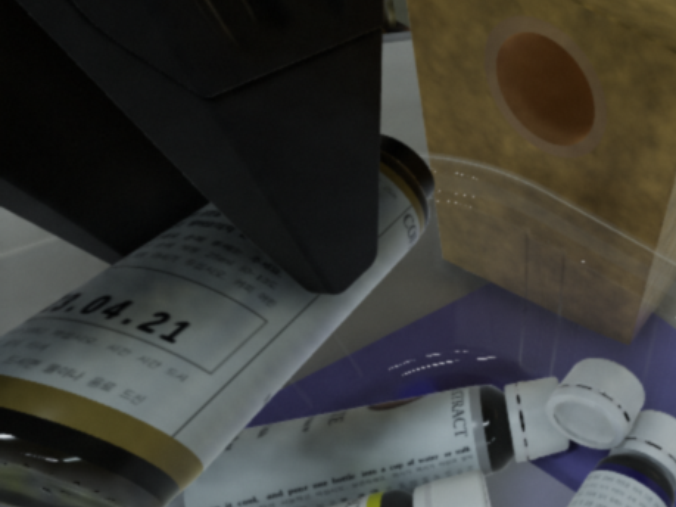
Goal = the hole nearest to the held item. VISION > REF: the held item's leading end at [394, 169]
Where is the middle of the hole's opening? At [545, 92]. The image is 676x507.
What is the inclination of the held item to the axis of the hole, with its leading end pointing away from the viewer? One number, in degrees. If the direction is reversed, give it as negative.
10

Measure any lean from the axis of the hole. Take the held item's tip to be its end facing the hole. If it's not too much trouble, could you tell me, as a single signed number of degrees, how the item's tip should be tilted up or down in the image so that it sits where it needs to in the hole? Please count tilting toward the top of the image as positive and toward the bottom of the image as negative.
-8°

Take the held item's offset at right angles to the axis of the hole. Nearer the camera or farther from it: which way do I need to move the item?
Nearer the camera.

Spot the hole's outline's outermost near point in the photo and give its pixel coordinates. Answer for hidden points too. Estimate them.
[583, 72]

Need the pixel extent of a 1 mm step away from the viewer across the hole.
3.1

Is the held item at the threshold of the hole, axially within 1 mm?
no

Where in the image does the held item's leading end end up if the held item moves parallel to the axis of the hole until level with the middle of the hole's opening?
[504, 111]
